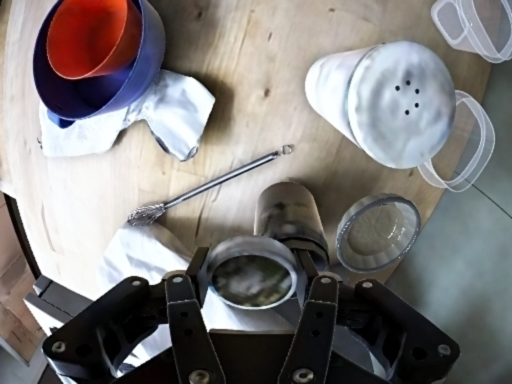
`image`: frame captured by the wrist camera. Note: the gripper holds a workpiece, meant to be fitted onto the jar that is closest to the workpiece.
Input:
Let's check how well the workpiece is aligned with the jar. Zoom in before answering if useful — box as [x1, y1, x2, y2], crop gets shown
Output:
[130, 114, 400, 384]
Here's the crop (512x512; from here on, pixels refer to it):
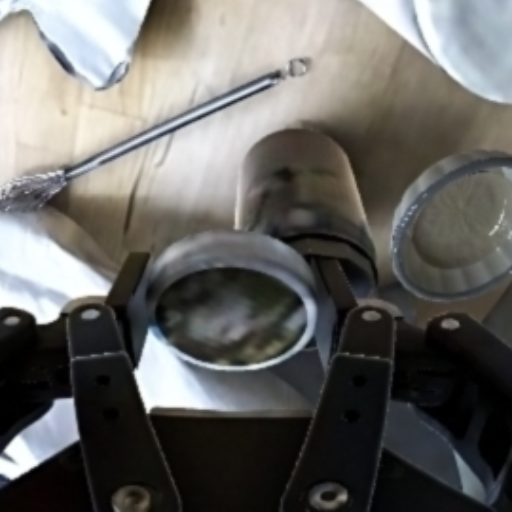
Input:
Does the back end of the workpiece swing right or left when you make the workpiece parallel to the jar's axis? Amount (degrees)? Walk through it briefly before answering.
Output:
Leading end at (231, 294)
10 mm back along its center line: (230, 317)
If it were straight, that would be at (230, 317)
The difference has a component of 0.6 px right
At about 3.28 px/mm, that's 0.6 / 3.28 = 0.2 mm
Its back end leans asin(0.2 / 10) = 1° that way, so its leading end points left
So: 1° left
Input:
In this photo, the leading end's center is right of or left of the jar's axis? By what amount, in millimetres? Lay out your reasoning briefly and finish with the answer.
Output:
Leading end at (231, 294), jar at (309, 307)
Gap along the axis ≈ 3.4 mm
Pushed straight on, it lands at (232, 287)
Its miss has a component of 76.8 px left
Scale that way ≈ 3.01 px/mm
Offset = 76.8 / 3.01 = 25.5 mm
So: 25.5 mm left
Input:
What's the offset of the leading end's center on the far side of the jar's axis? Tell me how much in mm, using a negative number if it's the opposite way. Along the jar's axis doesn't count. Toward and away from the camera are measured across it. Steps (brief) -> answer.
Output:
Leading end at (231, 294), jar at (309, 307)
Gap along the axis ≈ 3.4 mm
Pushed straight on, it lands at (232, 287)
Its miss has a component of 22.2 px towards the camera
Scale that way ≈ 2.06 px/mm
Offset = 22.2 / 2.06 = 10.8 mm
So: -10.8
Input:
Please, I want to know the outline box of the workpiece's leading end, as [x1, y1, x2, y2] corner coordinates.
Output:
[148, 228, 316, 346]
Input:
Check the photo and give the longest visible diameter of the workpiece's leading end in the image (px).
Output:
168
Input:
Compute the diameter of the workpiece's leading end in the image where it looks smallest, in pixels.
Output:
118
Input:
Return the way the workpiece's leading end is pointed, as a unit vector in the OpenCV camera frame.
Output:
[0.02, -0.47, 0.88]
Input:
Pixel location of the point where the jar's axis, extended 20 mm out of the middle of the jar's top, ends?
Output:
(314, 353)
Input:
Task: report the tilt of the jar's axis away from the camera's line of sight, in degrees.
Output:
47
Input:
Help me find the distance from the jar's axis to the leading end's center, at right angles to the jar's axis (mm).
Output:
27.7
